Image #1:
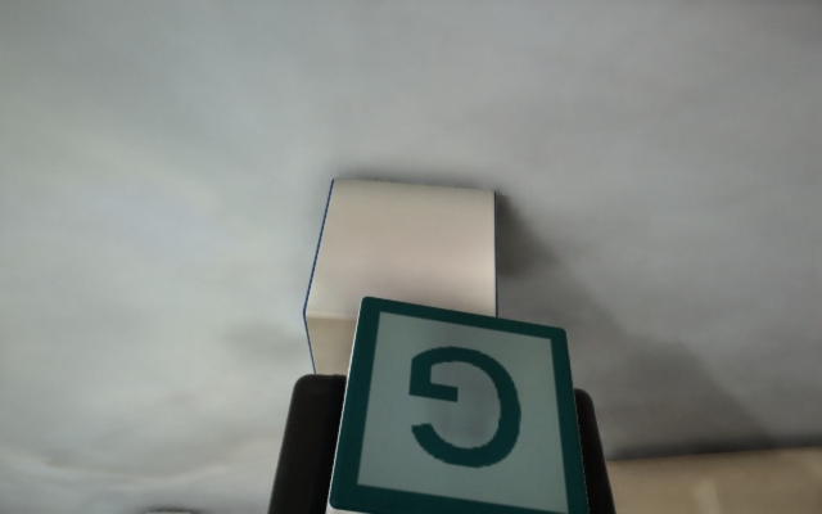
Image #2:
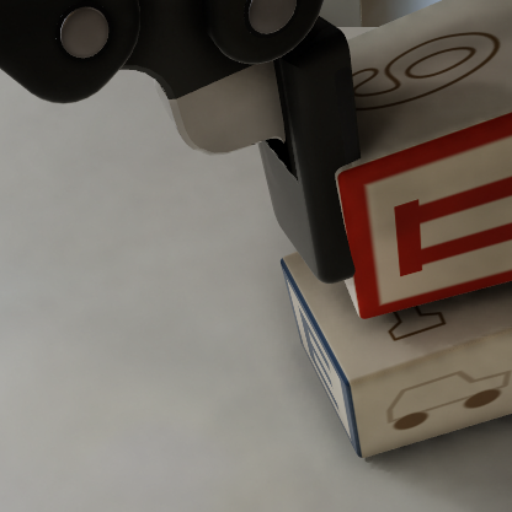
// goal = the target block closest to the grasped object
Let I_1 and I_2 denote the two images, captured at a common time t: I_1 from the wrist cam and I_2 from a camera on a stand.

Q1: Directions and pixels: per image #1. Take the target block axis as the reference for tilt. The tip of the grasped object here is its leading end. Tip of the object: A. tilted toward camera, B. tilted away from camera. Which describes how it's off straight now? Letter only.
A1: B
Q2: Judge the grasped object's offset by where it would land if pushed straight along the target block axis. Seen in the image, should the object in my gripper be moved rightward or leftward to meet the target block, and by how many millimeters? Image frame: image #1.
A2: Leftward, 7.6 mm
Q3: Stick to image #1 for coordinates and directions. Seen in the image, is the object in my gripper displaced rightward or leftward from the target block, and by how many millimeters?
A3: Rightward, 7.6 mm
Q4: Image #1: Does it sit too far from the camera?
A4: No.
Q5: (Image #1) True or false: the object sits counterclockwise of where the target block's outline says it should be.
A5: False.
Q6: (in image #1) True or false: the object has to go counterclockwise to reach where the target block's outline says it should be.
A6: True.
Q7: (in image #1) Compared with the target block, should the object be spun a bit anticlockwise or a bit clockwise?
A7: anticlockwise
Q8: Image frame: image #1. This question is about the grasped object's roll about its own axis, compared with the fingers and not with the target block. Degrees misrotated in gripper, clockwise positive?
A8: +8°
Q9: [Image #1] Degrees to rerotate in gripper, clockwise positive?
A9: -8°
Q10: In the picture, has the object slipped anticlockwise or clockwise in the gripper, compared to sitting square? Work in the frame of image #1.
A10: clockwise
